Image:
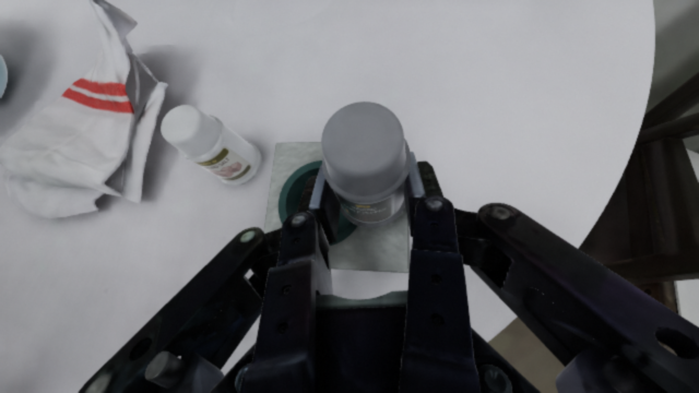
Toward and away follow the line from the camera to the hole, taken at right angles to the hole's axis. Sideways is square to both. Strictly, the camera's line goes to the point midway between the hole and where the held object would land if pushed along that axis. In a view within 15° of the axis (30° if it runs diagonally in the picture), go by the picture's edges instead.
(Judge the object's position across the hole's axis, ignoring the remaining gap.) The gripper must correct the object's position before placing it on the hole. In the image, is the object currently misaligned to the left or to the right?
To the right
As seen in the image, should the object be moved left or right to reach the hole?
Left
